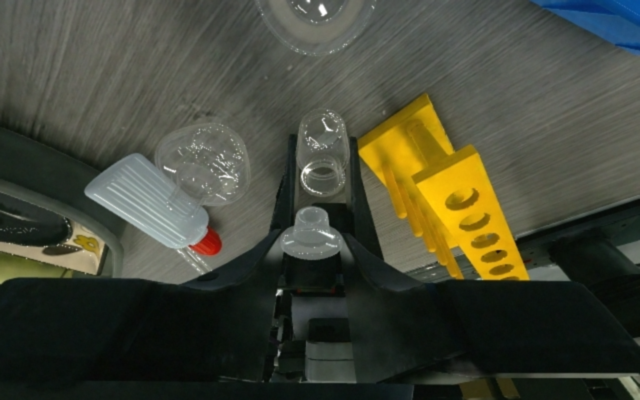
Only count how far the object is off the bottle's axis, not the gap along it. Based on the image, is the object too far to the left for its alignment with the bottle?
Yes
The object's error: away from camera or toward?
Away from the camera.
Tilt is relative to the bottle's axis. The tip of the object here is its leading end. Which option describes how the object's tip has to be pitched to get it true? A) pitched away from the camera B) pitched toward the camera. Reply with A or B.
A
